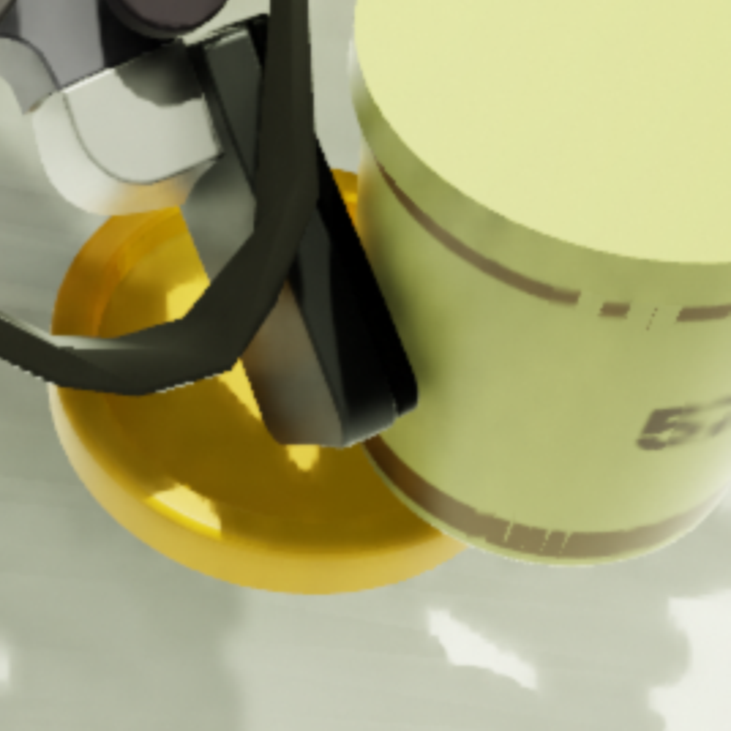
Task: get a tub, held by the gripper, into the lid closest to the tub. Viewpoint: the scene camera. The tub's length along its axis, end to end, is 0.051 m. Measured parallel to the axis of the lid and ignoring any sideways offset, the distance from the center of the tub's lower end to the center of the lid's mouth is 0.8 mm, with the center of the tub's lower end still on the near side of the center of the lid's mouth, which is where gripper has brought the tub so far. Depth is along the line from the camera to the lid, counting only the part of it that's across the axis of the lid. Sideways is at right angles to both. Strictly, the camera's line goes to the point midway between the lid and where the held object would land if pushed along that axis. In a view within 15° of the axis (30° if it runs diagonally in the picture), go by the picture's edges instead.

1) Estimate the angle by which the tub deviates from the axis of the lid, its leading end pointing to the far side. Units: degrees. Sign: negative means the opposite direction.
-1
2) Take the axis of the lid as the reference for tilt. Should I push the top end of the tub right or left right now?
Right
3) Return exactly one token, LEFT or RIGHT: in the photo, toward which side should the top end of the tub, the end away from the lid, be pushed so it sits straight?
RIGHT
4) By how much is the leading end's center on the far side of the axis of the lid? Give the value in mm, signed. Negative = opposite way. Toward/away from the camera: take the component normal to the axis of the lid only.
-1.0
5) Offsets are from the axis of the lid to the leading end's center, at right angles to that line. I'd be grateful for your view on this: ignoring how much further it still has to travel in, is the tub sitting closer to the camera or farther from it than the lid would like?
closer
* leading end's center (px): (537, 410)
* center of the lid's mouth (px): (296, 342)
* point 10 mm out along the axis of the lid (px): (308, 282)
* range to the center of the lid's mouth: 21.6 cm
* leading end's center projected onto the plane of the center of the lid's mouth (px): (535, 415)
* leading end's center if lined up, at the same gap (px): (297, 337)
